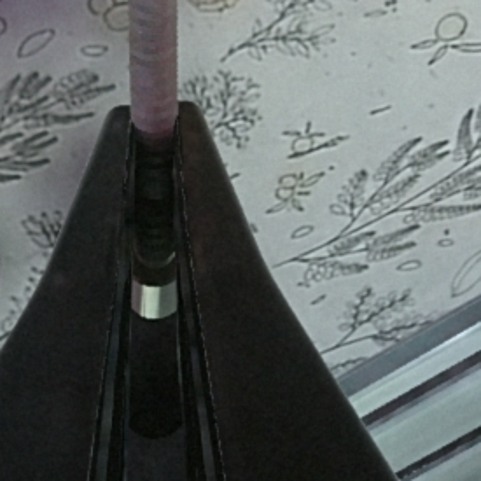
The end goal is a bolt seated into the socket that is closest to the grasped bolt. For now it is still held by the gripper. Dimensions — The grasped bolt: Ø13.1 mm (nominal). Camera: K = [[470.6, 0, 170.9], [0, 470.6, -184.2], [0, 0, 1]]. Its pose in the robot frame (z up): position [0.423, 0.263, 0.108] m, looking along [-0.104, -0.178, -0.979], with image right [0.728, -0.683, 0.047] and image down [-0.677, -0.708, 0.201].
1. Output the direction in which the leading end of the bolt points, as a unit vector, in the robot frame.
[-0.68, -0.73, 0.00]
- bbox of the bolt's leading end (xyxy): [121, 240, 191, 321]
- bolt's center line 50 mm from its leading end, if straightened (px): (145, 45)

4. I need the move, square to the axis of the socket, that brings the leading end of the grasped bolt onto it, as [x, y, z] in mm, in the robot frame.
[-0.5, 0.4, 5.5]

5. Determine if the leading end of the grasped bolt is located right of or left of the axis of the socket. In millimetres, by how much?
right, 0.9 mm

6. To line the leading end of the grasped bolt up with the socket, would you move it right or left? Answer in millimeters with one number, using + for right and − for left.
-0.9
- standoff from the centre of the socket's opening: 14.5 mm
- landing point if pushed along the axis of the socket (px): (158, 336)

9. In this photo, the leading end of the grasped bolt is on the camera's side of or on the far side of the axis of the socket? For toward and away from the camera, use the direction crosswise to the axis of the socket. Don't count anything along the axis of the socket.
far side

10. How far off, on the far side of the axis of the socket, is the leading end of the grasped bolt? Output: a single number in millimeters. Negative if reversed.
5.4
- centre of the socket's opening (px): (156, 374)
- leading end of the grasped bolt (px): (156, 278)

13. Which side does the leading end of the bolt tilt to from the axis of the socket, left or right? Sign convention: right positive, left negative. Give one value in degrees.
-1.5
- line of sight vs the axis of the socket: 28.6 deg
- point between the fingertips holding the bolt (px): (155, 135)
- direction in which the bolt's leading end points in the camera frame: [0.00, 0.98, 0.20]

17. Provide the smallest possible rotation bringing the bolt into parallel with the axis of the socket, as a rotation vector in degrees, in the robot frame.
[0, 0, 2]

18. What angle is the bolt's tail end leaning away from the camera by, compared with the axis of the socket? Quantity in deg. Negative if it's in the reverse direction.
0.2
